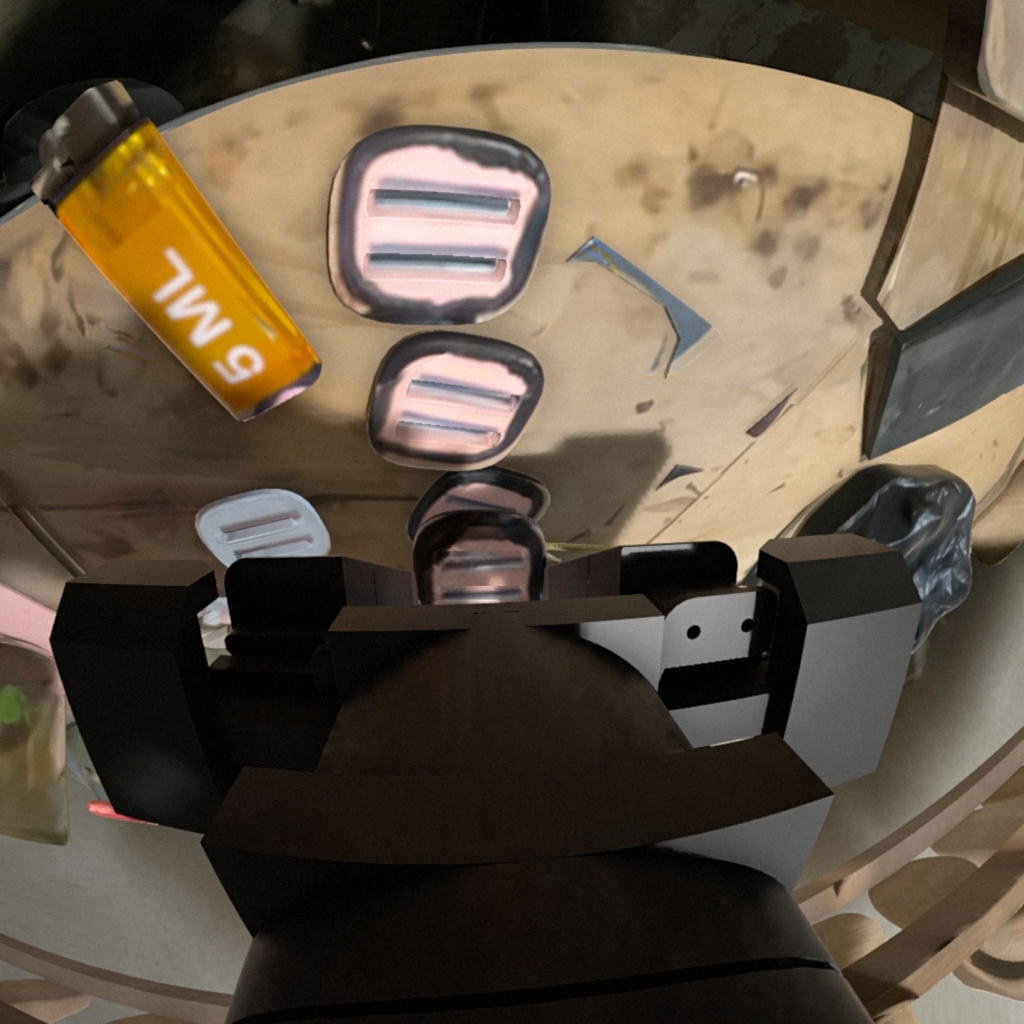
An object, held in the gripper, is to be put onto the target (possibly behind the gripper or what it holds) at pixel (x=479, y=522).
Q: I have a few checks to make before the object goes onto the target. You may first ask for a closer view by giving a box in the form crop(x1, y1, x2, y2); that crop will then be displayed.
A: crop(350, 430, 630, 710)
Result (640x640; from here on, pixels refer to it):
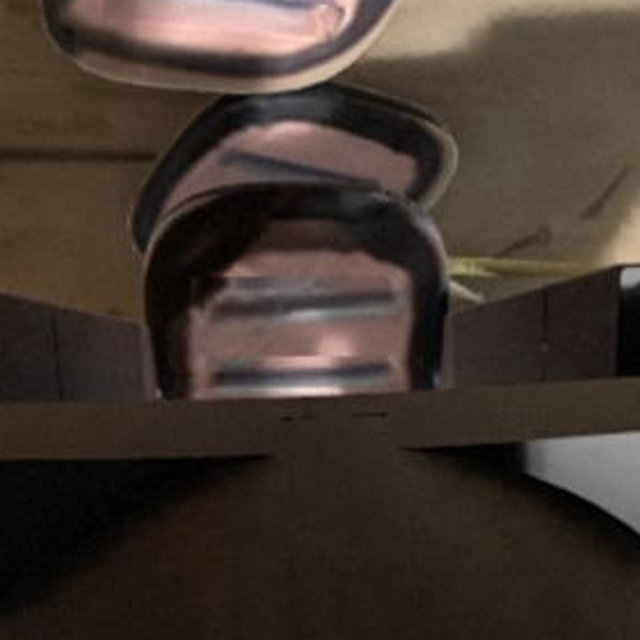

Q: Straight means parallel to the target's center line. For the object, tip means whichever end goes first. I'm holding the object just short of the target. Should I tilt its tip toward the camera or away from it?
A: Toward the camera.

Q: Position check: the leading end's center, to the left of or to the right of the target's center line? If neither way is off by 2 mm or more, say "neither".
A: Left

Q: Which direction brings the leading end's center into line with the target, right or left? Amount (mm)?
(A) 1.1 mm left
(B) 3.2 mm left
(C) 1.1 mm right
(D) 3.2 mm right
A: D

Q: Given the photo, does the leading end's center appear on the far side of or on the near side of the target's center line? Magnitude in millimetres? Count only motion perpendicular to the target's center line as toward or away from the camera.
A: Far side, 8.4 mm

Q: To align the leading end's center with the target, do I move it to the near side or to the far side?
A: Near side

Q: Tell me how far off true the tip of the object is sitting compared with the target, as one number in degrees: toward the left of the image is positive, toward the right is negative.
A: -7°

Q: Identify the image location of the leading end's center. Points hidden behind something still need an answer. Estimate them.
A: [296, 308]

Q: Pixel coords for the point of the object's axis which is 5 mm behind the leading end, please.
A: [296, 327]

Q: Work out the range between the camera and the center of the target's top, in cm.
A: 17.5 cm

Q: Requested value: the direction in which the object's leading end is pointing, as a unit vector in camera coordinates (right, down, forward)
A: [-0.06, -0.47, 0.88]

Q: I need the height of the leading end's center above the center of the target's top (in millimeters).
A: 11.4 mm

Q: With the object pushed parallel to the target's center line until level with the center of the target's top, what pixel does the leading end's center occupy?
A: [282, 246]

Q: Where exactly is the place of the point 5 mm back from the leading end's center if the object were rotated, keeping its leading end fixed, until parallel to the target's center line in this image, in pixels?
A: [302, 336]

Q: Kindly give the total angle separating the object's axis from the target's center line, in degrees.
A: 28°
